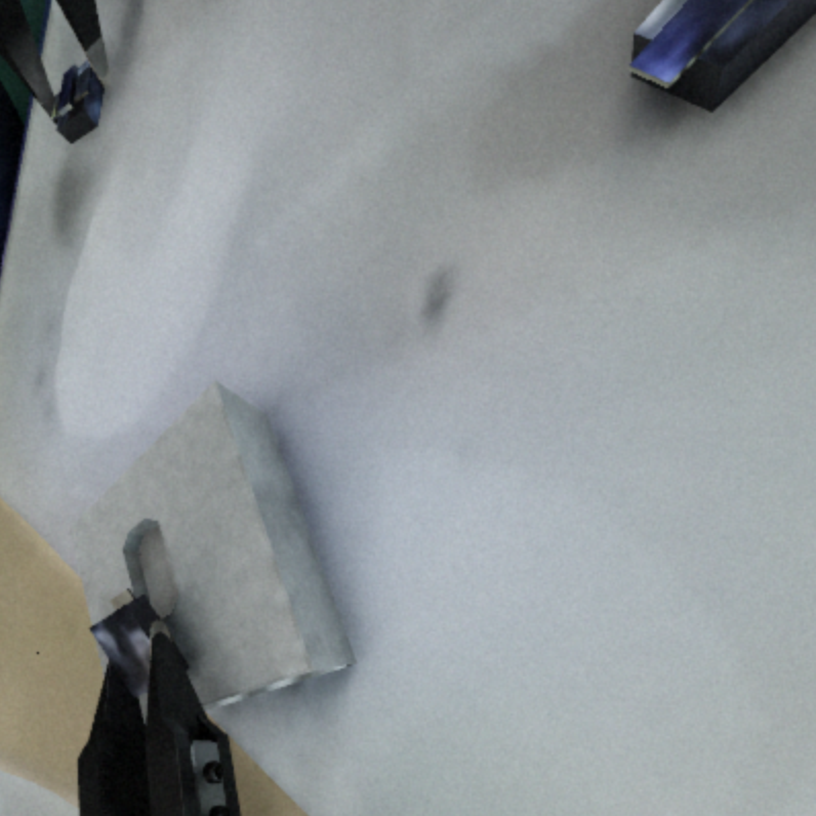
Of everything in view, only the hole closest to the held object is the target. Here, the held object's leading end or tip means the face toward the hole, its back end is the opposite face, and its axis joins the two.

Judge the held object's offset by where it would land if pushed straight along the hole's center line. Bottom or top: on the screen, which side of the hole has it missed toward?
bottom
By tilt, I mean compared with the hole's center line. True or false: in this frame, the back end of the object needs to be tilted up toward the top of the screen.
True
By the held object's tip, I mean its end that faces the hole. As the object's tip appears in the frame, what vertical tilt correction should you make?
Tip tilted down
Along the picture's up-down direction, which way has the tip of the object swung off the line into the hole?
Upward
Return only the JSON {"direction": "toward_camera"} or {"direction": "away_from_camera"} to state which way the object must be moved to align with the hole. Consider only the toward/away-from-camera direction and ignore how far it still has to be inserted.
{"direction": "away_from_camera"}
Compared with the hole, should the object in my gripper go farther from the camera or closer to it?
It should go farther from the camera.
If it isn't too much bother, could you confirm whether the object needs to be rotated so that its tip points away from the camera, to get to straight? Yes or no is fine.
No
